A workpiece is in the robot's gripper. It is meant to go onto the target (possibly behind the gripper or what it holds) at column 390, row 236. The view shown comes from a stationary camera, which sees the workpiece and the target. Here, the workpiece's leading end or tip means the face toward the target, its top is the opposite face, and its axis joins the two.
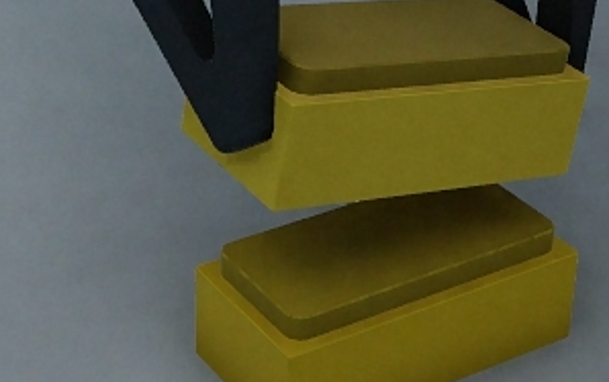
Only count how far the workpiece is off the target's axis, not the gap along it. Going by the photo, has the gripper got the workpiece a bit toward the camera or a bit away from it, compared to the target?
A bit away from the camera, 2 mm.

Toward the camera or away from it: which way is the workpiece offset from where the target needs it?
Away

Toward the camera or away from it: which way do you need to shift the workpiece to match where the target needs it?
Toward

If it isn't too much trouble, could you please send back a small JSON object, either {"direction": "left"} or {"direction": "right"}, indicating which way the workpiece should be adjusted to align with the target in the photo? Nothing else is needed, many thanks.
{"direction": "right"}

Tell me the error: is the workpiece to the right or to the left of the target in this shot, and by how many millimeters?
To the left, 3 millimeters

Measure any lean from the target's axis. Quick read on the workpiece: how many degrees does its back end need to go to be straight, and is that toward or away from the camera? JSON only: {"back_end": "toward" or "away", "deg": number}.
{"back_end": "toward", "deg": 6}

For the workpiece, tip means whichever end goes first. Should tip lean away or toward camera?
away

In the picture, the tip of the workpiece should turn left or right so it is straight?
right

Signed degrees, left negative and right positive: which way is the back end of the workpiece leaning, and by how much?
+8°
